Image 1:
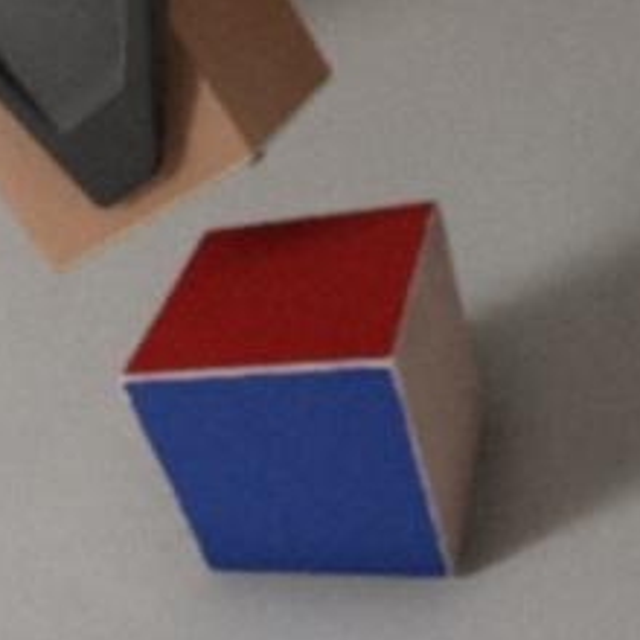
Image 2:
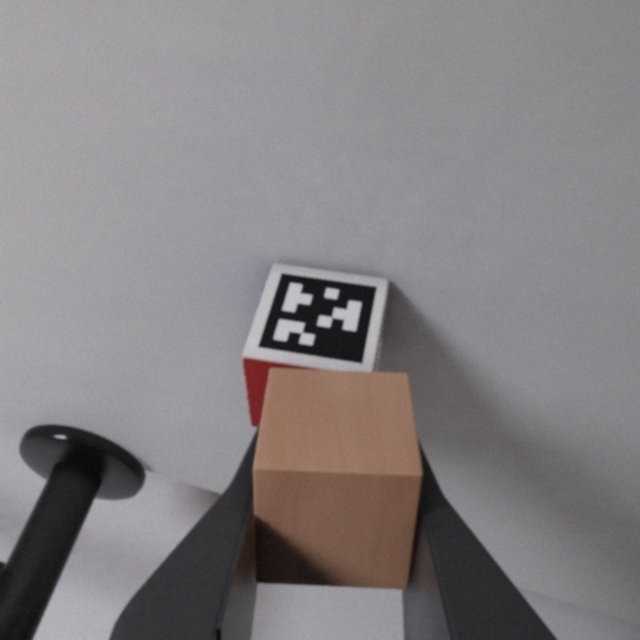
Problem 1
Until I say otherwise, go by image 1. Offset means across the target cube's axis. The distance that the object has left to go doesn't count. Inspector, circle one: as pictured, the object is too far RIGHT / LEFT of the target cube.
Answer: Left
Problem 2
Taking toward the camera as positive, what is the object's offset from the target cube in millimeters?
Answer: -16.1 mm
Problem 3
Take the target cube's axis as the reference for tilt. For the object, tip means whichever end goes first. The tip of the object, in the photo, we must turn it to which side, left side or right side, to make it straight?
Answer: left
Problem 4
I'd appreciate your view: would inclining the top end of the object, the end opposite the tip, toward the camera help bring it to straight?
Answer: Yes
